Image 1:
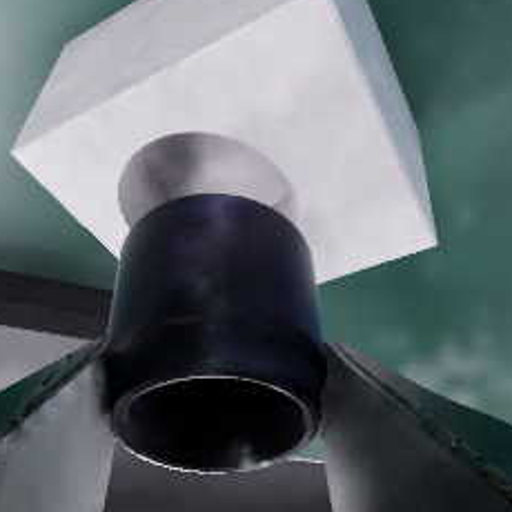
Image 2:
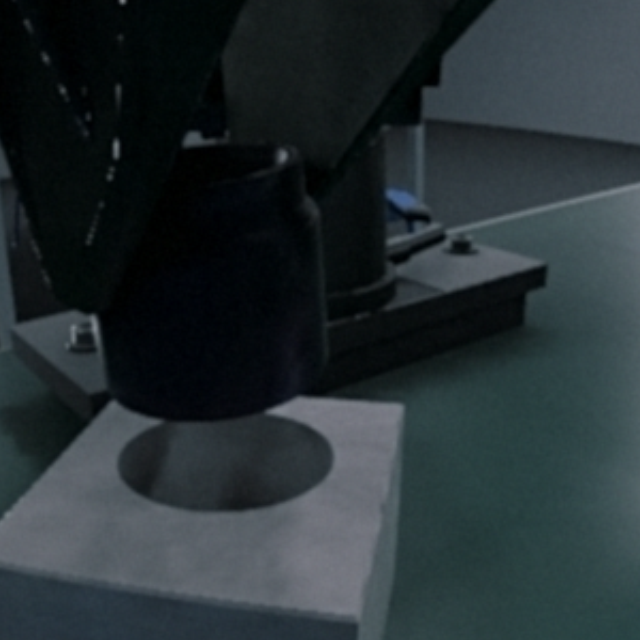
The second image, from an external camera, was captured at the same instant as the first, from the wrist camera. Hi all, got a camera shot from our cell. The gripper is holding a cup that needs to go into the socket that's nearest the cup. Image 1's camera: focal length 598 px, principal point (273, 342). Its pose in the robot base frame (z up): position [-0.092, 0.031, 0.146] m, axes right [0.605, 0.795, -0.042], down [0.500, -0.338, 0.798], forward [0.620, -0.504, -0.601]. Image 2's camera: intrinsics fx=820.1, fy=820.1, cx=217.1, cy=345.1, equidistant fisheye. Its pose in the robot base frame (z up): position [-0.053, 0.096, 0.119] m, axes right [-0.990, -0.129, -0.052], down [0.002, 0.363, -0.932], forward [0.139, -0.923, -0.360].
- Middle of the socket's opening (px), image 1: (209, 213)
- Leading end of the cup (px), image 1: (218, 267)
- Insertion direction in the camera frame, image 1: [0.04, -0.80, 0.60]
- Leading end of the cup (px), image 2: (216, 370)
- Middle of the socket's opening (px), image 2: (225, 455)
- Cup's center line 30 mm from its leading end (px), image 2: (192, 201)
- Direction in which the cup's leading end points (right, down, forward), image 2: [0.12, 0.90, 0.42]
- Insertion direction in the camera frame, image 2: [0.05, 0.93, 0.36]
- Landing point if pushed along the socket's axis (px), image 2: (222, 469)
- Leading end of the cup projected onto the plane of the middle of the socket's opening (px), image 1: (227, 202)
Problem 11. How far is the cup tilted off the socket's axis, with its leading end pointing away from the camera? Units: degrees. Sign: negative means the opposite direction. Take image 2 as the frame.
4
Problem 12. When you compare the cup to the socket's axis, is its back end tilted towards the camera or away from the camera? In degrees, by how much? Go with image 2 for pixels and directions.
Towards, 4 degrees
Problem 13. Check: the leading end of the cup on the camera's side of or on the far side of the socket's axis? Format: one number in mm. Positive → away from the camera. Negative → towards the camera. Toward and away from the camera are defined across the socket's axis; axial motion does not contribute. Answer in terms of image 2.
-5.2
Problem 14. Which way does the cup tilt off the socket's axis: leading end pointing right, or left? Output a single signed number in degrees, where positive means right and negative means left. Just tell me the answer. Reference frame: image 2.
4
